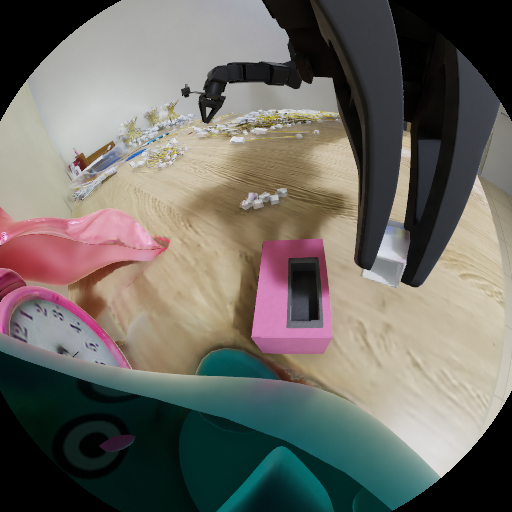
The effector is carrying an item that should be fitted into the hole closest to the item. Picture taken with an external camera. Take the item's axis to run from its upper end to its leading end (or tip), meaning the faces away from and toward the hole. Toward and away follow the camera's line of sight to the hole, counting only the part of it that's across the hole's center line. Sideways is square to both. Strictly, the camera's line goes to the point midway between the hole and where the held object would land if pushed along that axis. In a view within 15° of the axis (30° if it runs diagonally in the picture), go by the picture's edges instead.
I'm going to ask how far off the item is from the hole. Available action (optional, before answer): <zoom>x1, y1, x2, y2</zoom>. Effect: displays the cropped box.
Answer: <zoom>270, 170, 510, 410</zoom>
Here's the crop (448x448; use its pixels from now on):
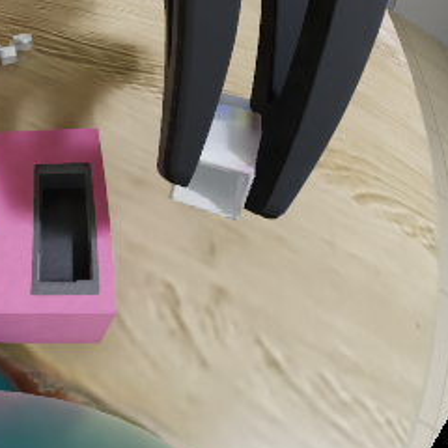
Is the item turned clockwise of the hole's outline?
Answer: Yes.
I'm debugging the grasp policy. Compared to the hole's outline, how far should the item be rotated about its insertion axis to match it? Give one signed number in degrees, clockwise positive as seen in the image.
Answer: -30°
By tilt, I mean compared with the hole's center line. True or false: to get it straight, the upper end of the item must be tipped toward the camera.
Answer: True
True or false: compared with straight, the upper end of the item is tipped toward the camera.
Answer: False
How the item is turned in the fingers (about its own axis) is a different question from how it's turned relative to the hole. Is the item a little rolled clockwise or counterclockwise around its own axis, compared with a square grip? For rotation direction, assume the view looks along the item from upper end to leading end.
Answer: Clockwise
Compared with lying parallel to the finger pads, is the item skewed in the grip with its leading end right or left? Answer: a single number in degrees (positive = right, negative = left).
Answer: 8
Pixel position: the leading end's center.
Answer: [215, 162]
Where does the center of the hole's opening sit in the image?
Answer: [64, 222]
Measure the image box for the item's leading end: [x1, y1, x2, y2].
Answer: [167, 121, 247, 223]
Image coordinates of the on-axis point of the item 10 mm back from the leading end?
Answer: [228, 103]
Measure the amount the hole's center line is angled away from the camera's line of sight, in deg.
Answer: 30 degrees
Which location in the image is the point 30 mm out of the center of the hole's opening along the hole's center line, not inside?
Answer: [64, 124]
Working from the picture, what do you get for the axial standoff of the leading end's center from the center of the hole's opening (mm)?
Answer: 27 mm
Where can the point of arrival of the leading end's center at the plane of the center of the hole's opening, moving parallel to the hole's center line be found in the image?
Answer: [174, 243]
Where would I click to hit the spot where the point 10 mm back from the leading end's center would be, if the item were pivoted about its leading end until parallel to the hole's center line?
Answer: [234, 116]
